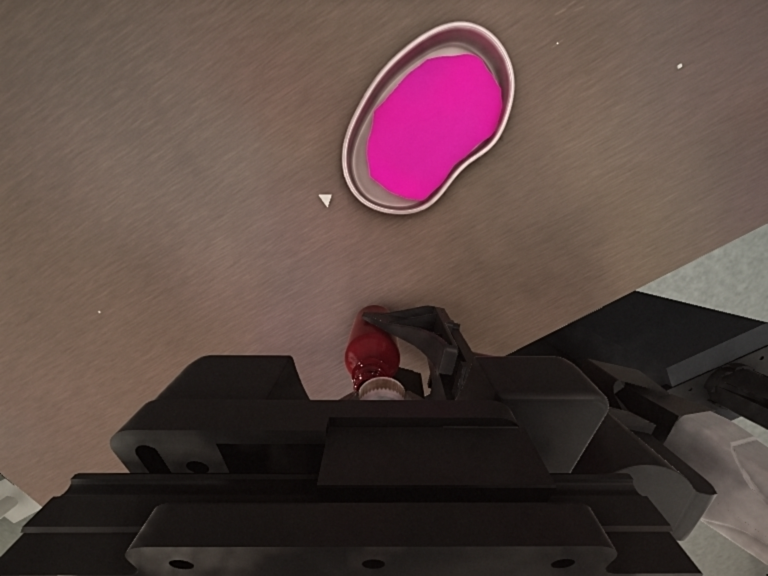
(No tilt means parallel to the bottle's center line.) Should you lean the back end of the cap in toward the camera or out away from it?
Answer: toward
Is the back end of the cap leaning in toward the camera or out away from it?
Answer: away
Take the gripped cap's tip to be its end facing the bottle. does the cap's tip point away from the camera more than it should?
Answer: no
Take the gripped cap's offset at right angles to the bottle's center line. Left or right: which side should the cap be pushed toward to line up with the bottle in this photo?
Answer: left
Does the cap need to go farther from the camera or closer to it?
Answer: Farther from the camera, by 17.3 mm.
